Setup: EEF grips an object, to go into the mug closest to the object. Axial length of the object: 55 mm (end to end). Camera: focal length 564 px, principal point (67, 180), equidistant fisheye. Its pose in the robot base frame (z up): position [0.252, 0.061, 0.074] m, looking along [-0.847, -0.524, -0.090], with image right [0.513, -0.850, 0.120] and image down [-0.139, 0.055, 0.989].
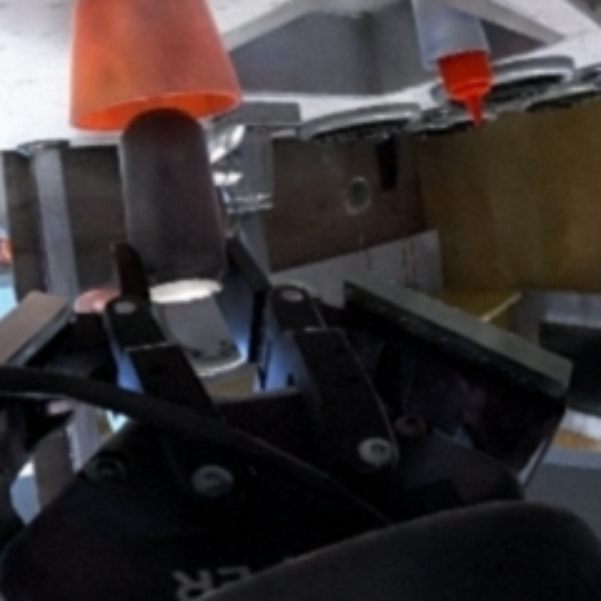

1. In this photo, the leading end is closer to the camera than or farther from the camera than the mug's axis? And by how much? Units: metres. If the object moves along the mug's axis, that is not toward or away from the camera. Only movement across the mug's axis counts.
Can't tell exactly from this view: somewhere between 0.0050 m closer and 0.0140 m farther. A closer look or another angle would help.

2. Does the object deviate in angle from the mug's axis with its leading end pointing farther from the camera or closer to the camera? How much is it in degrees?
Farther, 22 deg

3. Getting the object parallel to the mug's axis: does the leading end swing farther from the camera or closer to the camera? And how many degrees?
Closer, 22 deg

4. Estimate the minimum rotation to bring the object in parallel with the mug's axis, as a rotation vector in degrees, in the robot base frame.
[15, -17, 0]

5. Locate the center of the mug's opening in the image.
(156, 114)

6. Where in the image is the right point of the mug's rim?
(236, 103)

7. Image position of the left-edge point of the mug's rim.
(76, 126)

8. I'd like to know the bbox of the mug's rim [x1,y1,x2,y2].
[76, 93, 235, 131]

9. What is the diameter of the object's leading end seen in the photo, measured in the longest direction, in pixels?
76 px

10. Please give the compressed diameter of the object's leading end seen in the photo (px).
40 px

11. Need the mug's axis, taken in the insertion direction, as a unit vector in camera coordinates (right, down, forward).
[-0.12, -0.99, 0.09]

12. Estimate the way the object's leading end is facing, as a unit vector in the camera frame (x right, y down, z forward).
[-0.05, -0.89, 0.46]

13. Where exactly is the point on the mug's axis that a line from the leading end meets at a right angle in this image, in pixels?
(158, 128)

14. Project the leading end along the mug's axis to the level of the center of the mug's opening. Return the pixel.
(158, 114)
